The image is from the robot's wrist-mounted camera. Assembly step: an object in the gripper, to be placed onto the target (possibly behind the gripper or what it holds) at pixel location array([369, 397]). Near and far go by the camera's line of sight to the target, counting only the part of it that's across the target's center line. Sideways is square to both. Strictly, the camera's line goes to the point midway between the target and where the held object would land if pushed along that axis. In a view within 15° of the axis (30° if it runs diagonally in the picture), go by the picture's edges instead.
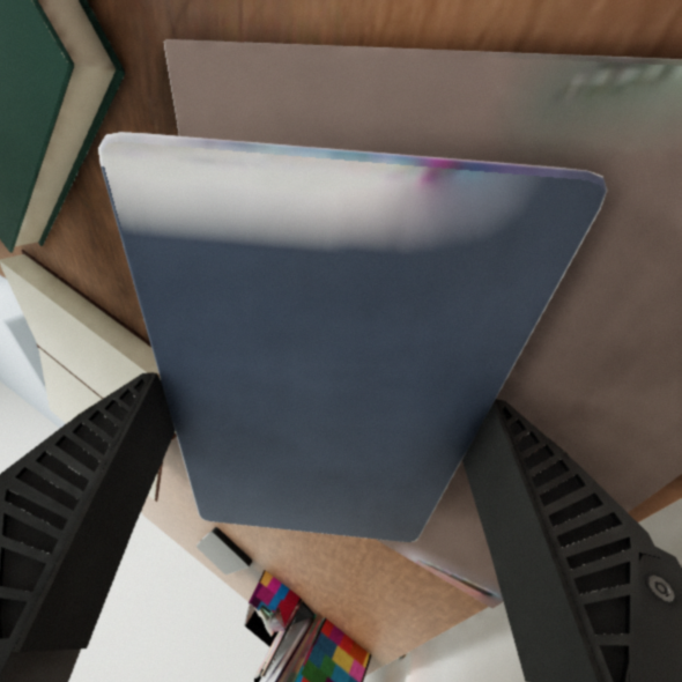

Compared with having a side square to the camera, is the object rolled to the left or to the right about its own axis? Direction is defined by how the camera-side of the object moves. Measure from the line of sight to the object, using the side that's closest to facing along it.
right

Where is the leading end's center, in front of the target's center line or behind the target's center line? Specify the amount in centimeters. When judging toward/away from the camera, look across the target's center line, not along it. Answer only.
1.62 cm in front

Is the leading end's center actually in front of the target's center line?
yes

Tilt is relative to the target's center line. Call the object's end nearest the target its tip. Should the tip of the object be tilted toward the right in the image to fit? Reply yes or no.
yes

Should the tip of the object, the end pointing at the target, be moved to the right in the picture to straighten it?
Yes

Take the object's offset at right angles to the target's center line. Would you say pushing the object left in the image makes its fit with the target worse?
Yes

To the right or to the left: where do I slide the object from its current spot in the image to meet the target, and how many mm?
To the right, 15.6 mm

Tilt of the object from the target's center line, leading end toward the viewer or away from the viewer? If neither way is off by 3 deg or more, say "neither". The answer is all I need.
away

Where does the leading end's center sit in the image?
[321, 397]

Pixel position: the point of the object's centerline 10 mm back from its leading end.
[320, 416]

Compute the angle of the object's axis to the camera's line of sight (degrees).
41.1

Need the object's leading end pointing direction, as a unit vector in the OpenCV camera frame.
[0.07, -0.59, 0.81]

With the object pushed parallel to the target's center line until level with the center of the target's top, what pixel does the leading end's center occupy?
[357, 355]

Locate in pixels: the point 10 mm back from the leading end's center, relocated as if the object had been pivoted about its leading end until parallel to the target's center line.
[307, 414]
